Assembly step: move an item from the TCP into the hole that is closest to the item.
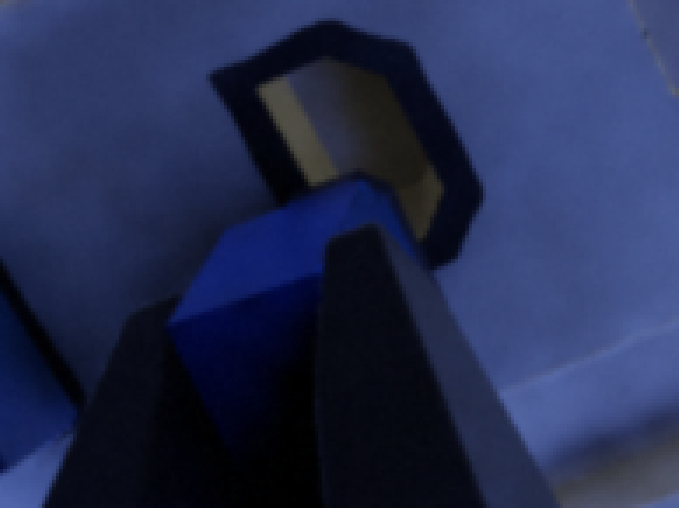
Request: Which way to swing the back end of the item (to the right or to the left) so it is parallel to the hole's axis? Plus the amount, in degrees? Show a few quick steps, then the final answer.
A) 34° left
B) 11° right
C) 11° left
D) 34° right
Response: Leading end at (379, 267)
20 mm back along its center line: (325, 385)
If it were straight, that would be at (378, 401)
The difference has a component of 52.6 px to the left
At about 13.97 px/mm, that's 52.6 / 13.97 = 3.8 mm
Its back end leans asin(3.8 / 20) = 11° that way, so its leading end points to the right
Answer: B
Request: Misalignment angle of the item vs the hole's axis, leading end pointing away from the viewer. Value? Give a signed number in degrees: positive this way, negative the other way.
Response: +3
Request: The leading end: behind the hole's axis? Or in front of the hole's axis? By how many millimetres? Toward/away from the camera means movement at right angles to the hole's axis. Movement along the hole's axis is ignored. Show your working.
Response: Leading end at (379, 267), hole at (358, 161)
Gap along the axis ≈ 4.4 mm
Pushed straight in, it lands at (380, 241)
Its miss has a component of 79.4 px away from the viewer
Scale that way ≈ 10.99 px/mm
Offset = 79.4 / 10.99 = 7.2 mm
Answer: Behind, 7.2 mm
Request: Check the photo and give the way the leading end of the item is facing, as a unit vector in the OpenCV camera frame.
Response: [0.20, -0.31, 0.93]
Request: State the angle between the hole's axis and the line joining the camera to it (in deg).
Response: 25°
